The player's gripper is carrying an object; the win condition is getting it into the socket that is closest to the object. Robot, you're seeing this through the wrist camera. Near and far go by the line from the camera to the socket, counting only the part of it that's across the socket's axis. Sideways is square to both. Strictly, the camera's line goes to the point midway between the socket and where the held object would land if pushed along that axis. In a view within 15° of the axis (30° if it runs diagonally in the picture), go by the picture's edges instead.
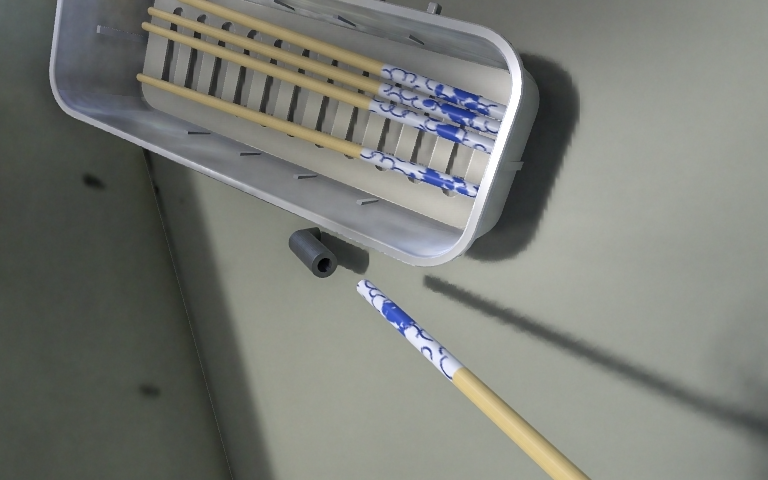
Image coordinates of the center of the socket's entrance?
(324, 265)
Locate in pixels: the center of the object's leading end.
(363, 285)
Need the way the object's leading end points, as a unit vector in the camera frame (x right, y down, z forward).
[-0.47, -0.34, 0.81]
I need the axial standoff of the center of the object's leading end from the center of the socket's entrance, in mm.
37.8 mm
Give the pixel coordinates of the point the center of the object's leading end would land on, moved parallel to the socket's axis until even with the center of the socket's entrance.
(330, 255)
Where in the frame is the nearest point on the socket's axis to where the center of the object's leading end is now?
(357, 296)
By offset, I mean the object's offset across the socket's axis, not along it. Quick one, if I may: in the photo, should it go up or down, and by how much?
Down, 5.4 mm
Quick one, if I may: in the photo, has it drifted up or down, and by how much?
Up, 5.4 mm
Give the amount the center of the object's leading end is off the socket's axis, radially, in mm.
5.7 mm
